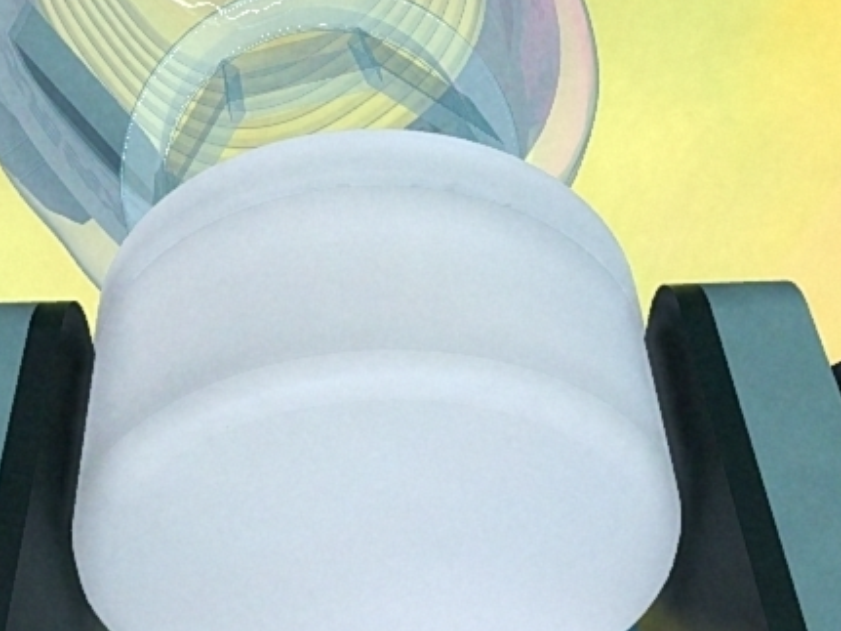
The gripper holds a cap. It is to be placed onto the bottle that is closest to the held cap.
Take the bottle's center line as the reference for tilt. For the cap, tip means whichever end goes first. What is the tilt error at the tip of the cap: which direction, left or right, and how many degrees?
Right, 9.6°
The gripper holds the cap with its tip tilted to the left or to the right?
The tip is tilted to the right.
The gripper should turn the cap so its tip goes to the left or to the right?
So the tip goes to the left.
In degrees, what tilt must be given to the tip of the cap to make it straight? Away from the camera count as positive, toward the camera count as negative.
+21.4°
